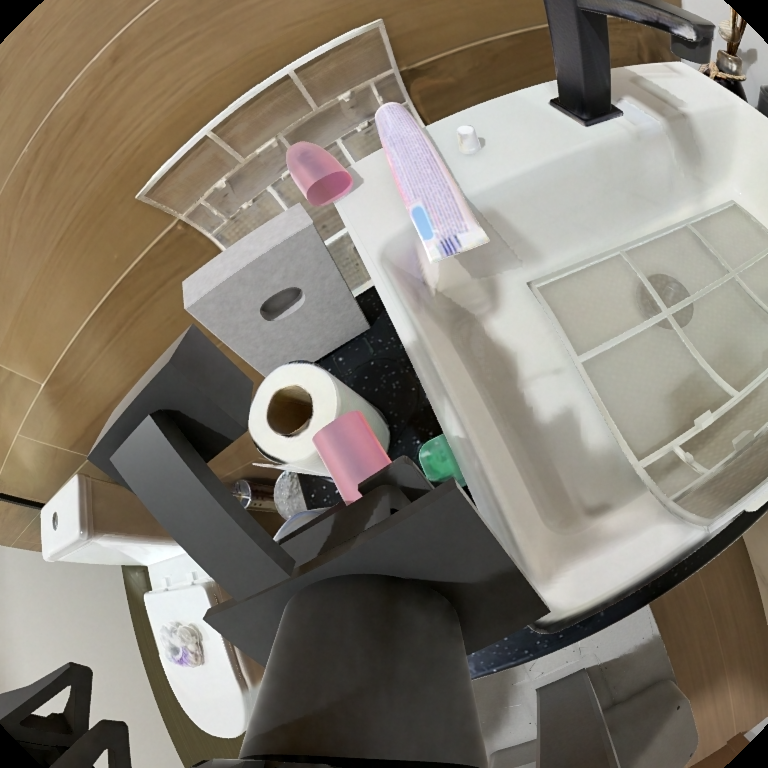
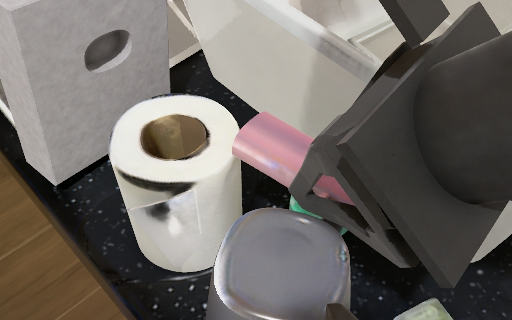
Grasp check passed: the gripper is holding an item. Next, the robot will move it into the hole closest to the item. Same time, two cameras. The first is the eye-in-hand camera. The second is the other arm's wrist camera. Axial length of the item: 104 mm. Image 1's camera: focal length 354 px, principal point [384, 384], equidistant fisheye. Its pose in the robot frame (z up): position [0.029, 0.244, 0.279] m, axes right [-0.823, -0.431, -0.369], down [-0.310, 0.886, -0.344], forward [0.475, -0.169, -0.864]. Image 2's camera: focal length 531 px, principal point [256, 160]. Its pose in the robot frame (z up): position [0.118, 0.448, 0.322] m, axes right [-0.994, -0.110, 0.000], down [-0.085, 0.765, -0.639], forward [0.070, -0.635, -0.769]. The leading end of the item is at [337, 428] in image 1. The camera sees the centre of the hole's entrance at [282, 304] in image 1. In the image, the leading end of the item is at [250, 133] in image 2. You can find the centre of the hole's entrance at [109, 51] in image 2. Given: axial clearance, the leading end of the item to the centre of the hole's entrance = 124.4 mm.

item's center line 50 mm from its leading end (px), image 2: [324, 176]
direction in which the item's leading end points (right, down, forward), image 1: [-0.50, -0.73, 0.47]
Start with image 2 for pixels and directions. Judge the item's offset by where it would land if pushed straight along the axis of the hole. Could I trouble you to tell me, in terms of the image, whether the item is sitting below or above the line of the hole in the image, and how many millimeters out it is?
Above, 3.9 mm
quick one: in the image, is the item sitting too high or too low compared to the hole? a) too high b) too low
a
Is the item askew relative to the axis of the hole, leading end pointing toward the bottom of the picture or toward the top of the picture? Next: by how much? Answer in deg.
down, 2°
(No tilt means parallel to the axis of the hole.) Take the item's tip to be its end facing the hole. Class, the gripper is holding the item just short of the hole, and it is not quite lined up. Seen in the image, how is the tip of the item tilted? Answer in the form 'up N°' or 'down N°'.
down 2°
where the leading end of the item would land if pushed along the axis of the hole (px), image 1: [280, 300]
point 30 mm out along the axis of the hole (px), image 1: [292, 328]
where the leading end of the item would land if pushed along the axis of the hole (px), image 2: [109, 44]
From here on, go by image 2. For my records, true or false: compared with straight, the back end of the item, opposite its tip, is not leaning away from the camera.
False
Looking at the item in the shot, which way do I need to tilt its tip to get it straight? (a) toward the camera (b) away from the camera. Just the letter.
b
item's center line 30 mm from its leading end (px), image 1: [361, 469]
